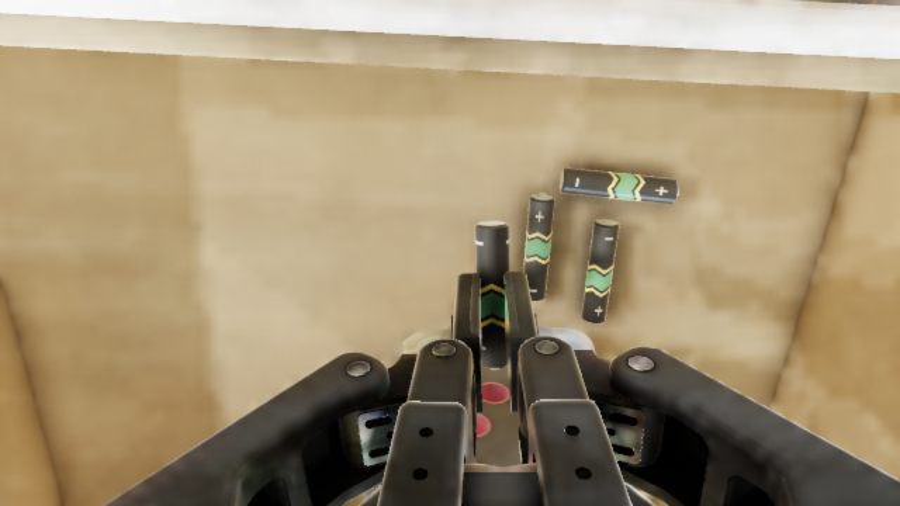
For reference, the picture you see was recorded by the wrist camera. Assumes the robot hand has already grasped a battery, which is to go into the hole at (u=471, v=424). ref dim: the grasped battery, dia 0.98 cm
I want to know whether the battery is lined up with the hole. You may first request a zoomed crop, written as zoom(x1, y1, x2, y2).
zoom(320, 210, 590, 480)
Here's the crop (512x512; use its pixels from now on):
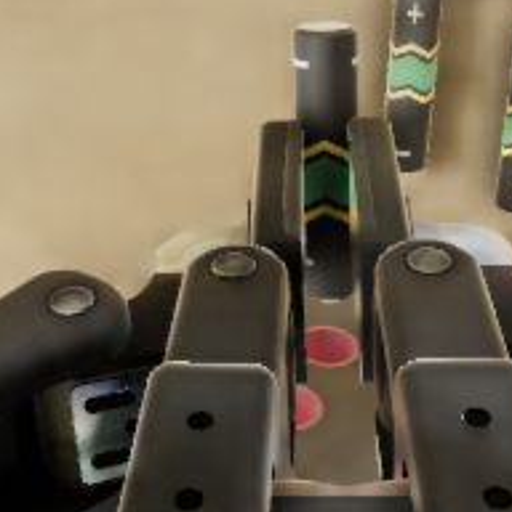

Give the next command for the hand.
Tilt the battery's tail end 5.5 degrees right and 9.6 degrees closer to the camera, pivoting on its leading end. Shift the battery 5.7 mm left and 5.5 mm farther from the camera. Then push it straight in.

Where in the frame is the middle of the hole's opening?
(286, 405)

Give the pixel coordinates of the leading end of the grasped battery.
(330, 298)

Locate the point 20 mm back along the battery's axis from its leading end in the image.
(327, 176)

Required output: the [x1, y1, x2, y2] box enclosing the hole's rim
[255, 386, 317, 426]

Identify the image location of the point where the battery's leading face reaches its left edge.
(303, 298)

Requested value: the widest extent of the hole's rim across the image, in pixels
62

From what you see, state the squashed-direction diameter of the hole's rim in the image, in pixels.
40

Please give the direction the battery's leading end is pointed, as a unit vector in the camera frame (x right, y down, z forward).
[0.04, 0.98, 0.21]

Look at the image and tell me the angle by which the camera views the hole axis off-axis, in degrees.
51.3

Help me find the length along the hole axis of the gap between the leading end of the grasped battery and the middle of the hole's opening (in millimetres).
26.0

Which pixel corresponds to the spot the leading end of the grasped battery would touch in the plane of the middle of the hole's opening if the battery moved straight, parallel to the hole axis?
(319, 430)

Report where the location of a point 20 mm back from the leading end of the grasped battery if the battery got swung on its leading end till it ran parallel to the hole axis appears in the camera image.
(339, 185)
